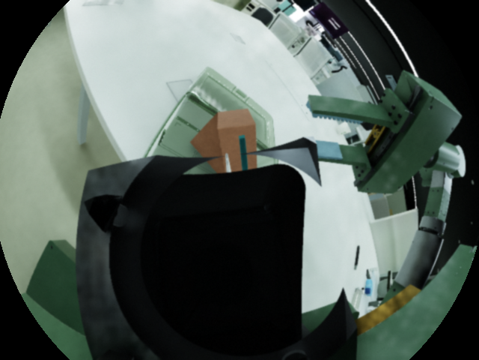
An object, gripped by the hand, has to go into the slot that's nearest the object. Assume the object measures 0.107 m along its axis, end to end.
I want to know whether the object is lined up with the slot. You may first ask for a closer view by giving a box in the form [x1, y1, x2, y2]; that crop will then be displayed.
[160, 110, 290, 240]
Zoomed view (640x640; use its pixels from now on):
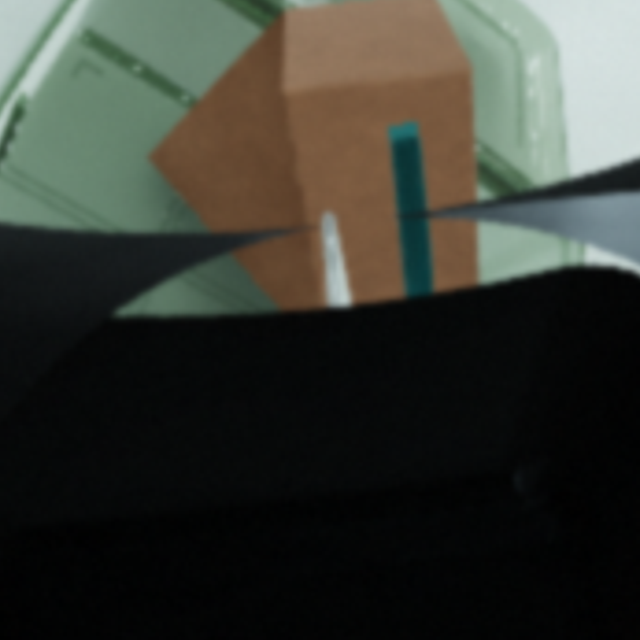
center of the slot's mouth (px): [417, 263]
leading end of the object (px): [343, 293]
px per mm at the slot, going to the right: 5.3
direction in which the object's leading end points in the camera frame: [-0.13, -0.90, 0.41]
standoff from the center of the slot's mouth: 1.43 cm
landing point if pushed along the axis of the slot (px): [338, 246]
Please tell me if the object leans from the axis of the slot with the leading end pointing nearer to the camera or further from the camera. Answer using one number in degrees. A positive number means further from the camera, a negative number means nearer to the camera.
-24.3
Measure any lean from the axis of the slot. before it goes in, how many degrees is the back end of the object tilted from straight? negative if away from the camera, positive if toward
-24.3°
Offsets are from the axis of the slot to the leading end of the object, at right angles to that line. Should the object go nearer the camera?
No
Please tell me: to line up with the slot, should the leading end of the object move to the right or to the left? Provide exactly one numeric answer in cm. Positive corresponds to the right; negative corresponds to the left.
1.40
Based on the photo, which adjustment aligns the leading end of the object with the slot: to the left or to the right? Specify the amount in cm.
right, 1.40 cm
